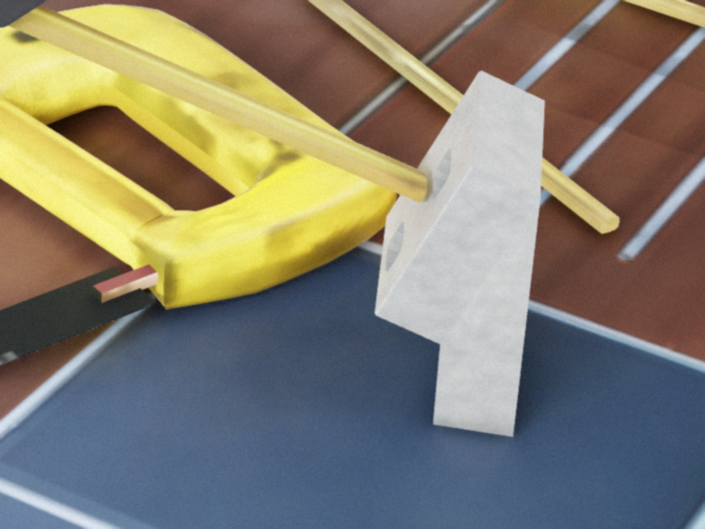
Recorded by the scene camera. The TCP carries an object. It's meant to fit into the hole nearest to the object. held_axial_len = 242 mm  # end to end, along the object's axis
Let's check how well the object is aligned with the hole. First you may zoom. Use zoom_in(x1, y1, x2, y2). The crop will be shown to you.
zoom_in(260, 60, 480, 280)
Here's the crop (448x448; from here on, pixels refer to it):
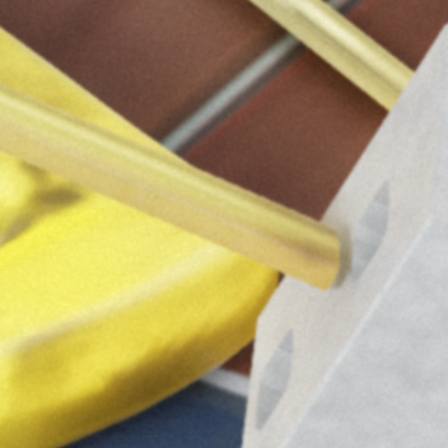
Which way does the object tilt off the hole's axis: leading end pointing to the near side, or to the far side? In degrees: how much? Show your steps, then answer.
Leading end at (329, 259)
30 mm back along its center line: (120, 169)
If it were straight, that would be at (117, 161)
The difference has a component of 4.6 px to the near side
At about 1.42 px/mm, that's 4.6 / 1.42 = 3.2 mm
Its back end leans asin(3.2 / 30) = 6° that way, so its leading end points to the far side
Answer: far side, 6°
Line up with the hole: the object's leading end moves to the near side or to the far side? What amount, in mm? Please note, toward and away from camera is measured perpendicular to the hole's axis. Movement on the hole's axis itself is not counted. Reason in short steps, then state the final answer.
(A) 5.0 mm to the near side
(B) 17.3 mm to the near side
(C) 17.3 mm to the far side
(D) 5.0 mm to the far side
Leading end at (329, 259), hole at (370, 231)
Gap along the axis ≈ 2.1 mm
Pushed straight in, it lands at (344, 266)
Its miss has a component of 8.8 px to the far side
Scale that way ≈ 1.76 px/mm
Offset = 8.8 / 1.76 = 5.0 mm
Answer: A
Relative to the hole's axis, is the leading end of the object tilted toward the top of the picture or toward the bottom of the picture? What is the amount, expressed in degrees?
up, 1°
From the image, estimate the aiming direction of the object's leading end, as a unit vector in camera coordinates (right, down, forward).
[0.88, 0.37, 0.31]
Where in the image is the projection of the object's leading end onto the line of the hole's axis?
(355, 224)
